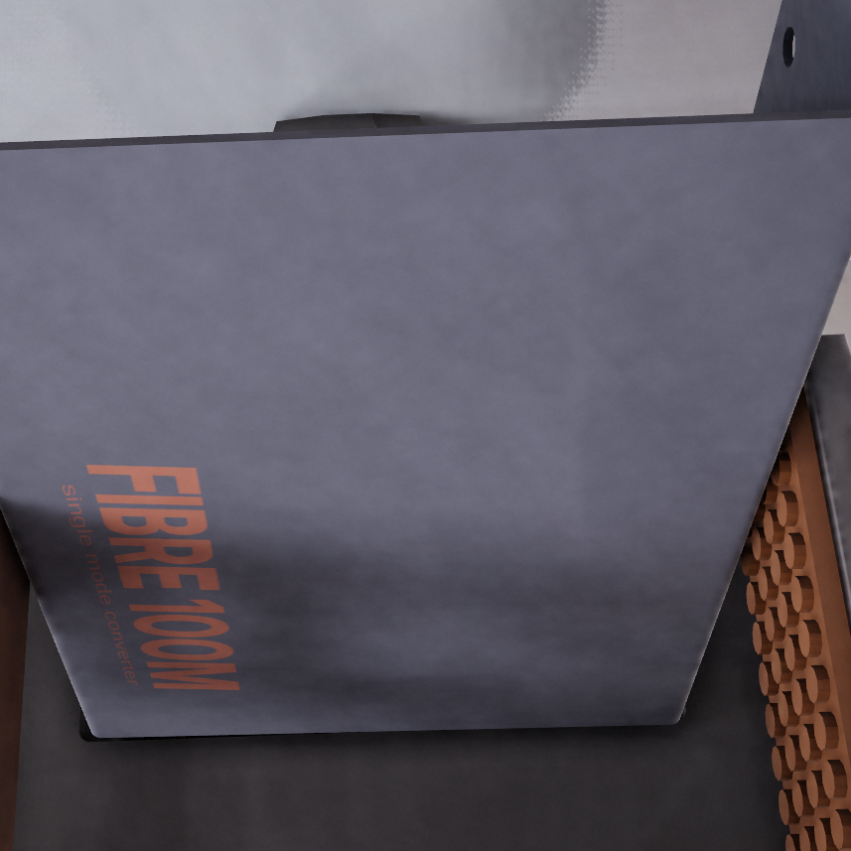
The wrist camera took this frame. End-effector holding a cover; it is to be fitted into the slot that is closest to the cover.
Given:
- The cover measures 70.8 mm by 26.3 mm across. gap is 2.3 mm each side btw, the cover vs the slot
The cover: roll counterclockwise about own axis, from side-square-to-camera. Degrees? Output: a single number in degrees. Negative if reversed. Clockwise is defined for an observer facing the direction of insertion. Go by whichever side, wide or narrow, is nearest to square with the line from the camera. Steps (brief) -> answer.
Across its leading end, its midline runs from (99, 640) to (665, 625)
Square to the camera, that would run from (99, 636) to (666, 629)
So it's rolled about 1° counterclockwise
Final answer: 1

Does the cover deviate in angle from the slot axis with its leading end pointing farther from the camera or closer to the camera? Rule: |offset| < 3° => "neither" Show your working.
If it were straight, the cover would be seen about 27° from end-on
It's seen about 28° from end-on
Its tail end leans 28 - 27 = 1° farther from the camera, so its leading end points closer to the camera
Final answer: neither

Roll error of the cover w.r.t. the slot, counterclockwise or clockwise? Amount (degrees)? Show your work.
Across its leading end, its midline runs from (99, 640) to (665, 625)
Matched to the slot, that would run from (98, 644) to (664, 620)
So it's rolled about 1° clockwise
Final answer: Clockwise, 1°

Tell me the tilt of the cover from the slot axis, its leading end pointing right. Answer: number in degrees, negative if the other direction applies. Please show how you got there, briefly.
Leading end at (380, 632)
50 mm back along its center line: (375, 387)
If it were straight, that would be at (383, 397)
The difference has a component of 7.9 px left
At about 10.33 px/mm, that's 7.9 / 10.33 = 0.8 mm
Its tail end leans asin(0.8 / 50) = 1° that way, so its leading end points right
Final answer: 1

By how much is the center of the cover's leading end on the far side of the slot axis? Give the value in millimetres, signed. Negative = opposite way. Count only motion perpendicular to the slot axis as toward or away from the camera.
-4.5

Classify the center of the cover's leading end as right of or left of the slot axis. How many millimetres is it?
Right, 0.6 mm
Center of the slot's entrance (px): (375, 619)
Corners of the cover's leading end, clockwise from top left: (107, 550), (649, 535), (682, 724), (89, 738)
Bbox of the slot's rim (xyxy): [78, 506, 688, 742]
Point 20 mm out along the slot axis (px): (376, 541)
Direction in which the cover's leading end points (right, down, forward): [0.05, 0.61, 0.79]
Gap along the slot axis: 5.1 mm
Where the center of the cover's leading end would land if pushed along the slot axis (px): (379, 650)
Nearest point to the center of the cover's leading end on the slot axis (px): (376, 600)
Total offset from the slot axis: 4.5 mm
